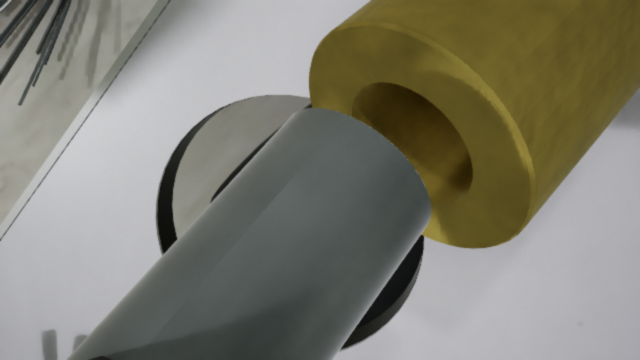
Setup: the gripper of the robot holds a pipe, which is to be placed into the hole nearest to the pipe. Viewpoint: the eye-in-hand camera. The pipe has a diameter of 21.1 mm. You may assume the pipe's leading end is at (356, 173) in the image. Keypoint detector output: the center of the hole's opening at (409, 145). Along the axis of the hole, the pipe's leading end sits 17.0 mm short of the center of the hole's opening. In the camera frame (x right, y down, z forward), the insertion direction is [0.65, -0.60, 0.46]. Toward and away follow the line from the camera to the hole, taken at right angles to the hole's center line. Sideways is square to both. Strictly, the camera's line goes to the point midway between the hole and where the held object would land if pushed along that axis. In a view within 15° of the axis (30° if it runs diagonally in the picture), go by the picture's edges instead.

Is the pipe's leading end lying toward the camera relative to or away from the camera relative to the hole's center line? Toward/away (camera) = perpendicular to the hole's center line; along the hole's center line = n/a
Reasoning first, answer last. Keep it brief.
Leading end at (356, 173), hole at (409, 145)
Gap along the axis ≈ 17.0 mm
Pushed straight in, it lands at (436, 98)
Its miss has a component of 52.4 px toward the camera
Scale that way ≈ 4.3 px/mm
Offset = 52.4 / 4.3 = 12.2 mm
So: Toward

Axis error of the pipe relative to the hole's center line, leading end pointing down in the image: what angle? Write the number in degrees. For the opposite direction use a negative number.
-7
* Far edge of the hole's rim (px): (380, 171)
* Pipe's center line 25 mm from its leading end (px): (226, 333)
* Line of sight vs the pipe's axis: 60 degrees
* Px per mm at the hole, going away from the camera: 3.9
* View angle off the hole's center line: 55 degrees
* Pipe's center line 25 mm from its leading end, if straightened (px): (207, 314)
